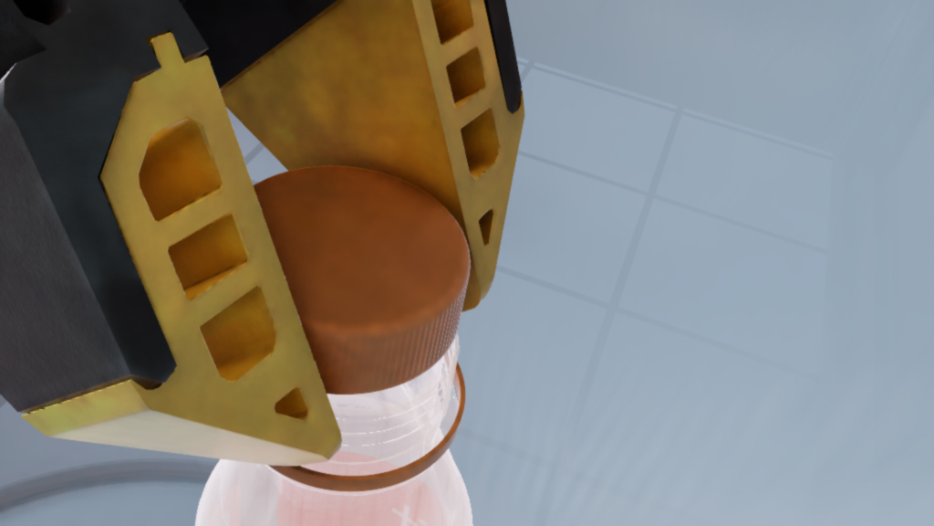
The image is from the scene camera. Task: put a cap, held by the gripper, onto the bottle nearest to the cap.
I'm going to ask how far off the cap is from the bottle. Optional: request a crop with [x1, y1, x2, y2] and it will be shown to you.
[70, 26, 570, 526]
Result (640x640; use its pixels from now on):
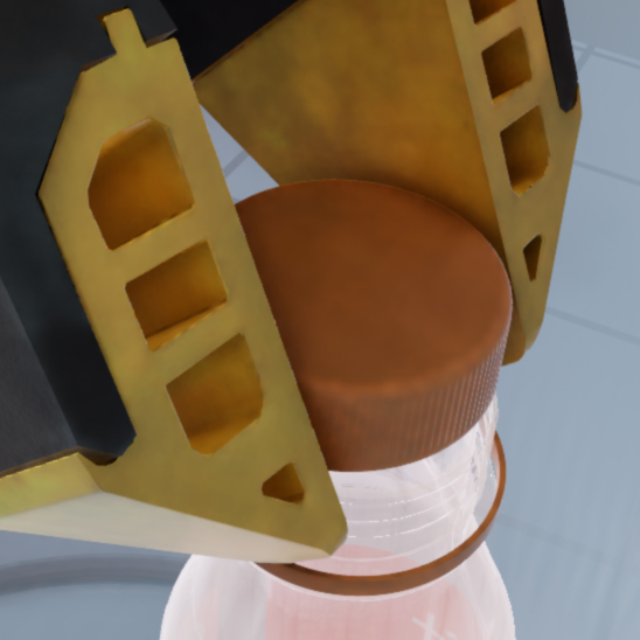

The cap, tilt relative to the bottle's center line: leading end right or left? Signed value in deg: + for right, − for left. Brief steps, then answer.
Leading end at [344, 350]
10 mm back along its center line: [351, 293]
If it were straight, that would be at [349, 292]
The difference has a component of 1.8 px right
At about 8.14 px/mm, that's 1.8 / 8.14 = 0.2 mm
Its back end leans asin(0.2 / 10) = 1° that way, so its leading end points left
=> -1

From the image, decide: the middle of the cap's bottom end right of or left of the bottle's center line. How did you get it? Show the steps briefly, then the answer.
Leading end at [344, 350], bottle at [366, 393]
Gap along the axis ≈ 3.4 mm
Pushed straight on, it lands at [343, 368]
Its miss has a component of 24.9 px left
Scale that way ≈ 7.73 px/mm
Offset = 24.9 / 7.73 = 3.2 mm
=> left

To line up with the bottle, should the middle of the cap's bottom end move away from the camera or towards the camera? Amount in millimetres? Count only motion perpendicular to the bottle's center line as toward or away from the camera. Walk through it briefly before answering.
Leading end at [344, 350], bottle at [366, 393]
Gap along the axis ≈ 3.4 mm
Pushed straight on, it lands at [343, 368]
Its miss has a component of 22.9 px away from the camera
Scale that way ≈ 5.49 px/mm
Offset = 22.9 / 5.49 = 4.2 mm
=> towards, 4.2 mm

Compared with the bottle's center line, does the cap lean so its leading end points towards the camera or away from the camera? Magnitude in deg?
away, 1°

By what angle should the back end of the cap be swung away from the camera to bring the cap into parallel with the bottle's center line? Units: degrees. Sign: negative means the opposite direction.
1

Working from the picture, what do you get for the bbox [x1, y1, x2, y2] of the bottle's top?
[227, 303, 499, 499]

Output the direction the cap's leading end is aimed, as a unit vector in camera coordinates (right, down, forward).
[-0.17, 0.73, 0.66]

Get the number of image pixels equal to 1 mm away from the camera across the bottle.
5.6
